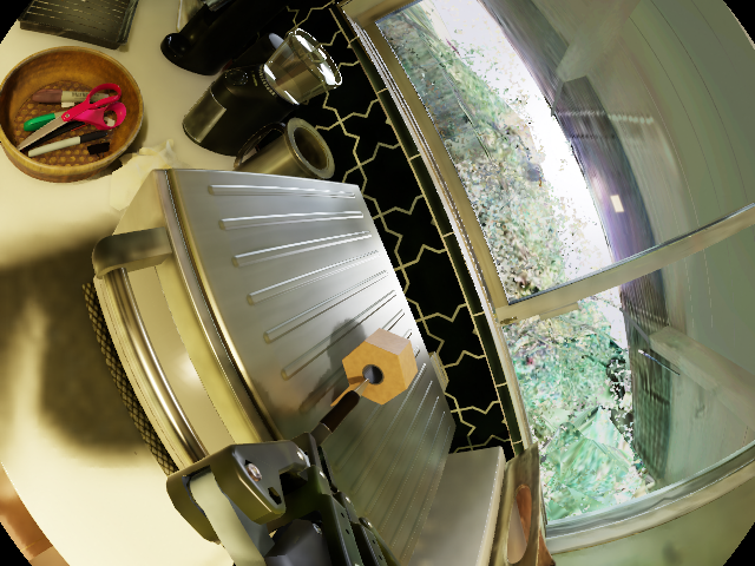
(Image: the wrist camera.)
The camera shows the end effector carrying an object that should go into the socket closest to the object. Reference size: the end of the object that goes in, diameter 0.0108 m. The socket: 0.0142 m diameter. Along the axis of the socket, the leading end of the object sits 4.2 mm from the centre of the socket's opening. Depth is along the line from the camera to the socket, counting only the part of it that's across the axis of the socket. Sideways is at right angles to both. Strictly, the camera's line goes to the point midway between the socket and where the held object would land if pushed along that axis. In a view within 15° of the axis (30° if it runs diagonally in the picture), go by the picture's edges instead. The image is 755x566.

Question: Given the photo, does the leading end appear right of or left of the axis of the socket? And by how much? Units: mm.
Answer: left, 0.1 mm

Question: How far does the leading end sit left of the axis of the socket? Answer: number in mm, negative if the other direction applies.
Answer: 0.1

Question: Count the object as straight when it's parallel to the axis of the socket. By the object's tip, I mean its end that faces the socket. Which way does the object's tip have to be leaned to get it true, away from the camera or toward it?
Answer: Away

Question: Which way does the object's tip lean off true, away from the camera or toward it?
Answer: Toward

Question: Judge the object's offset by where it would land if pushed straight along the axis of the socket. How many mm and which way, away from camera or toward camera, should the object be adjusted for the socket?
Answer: 2.8 mm toward the camera.

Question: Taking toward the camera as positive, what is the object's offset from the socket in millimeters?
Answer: -2.8 mm
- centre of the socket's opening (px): (373, 374)
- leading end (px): (368, 379)
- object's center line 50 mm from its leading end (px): (322, 430)
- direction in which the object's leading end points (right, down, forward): [0.54, -0.45, 0.71]
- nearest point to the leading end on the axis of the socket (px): (370, 377)
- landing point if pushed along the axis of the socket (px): (370, 376)
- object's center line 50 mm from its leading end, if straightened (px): (332, 419)
